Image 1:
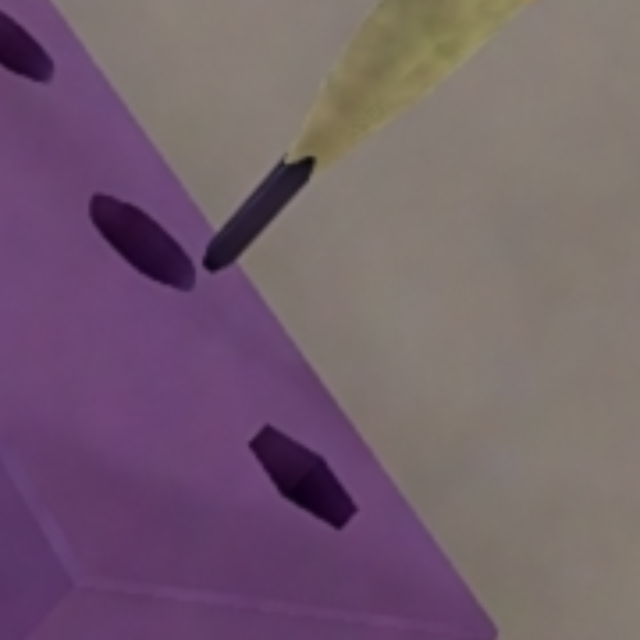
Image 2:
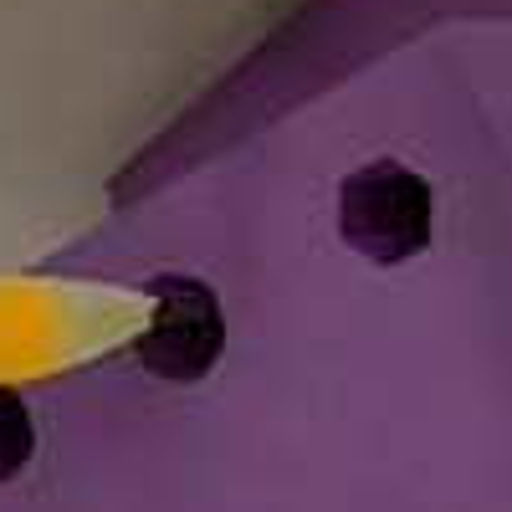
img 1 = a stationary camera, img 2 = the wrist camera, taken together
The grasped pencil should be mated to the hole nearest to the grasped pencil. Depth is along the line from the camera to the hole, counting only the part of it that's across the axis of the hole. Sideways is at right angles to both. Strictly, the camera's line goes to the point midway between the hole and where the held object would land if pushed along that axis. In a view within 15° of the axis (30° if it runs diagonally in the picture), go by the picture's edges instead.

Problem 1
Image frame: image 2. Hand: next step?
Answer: Move the grasped pencil 2 mm down in the image and 5 mm away from the camera. Then slide it straight in.

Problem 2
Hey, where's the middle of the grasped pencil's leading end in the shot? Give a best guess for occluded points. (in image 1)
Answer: [207, 268]

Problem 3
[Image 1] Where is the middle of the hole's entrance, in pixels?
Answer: [142, 241]

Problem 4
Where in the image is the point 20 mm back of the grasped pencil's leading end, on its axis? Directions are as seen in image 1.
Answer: [414, 35]

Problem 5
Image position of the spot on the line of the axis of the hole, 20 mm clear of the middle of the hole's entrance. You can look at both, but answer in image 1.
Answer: [340, 13]

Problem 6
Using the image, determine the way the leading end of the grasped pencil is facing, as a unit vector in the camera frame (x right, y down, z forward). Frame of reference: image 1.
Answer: [-0.56, 0.71, 0.43]

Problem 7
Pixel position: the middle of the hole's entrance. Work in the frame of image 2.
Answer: [176, 327]

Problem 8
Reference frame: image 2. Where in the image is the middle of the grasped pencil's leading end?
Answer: [209, 301]

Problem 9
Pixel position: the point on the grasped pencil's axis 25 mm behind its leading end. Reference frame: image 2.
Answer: [29, 326]

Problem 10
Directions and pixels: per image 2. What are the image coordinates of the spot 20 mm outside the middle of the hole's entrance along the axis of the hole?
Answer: [35, 348]

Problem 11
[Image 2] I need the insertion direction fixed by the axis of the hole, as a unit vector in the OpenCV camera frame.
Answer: [0.67, -0.02, 0.74]

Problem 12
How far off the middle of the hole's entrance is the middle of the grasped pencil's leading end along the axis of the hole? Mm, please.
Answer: 3 mm

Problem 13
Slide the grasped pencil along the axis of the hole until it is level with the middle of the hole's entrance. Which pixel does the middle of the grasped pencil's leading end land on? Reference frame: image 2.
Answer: [227, 299]

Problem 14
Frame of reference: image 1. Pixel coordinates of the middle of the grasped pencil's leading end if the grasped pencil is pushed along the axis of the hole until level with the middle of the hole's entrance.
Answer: [181, 298]

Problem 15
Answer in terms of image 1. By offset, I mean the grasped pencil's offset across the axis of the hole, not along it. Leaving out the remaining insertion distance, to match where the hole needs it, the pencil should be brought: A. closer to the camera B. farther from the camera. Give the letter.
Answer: B
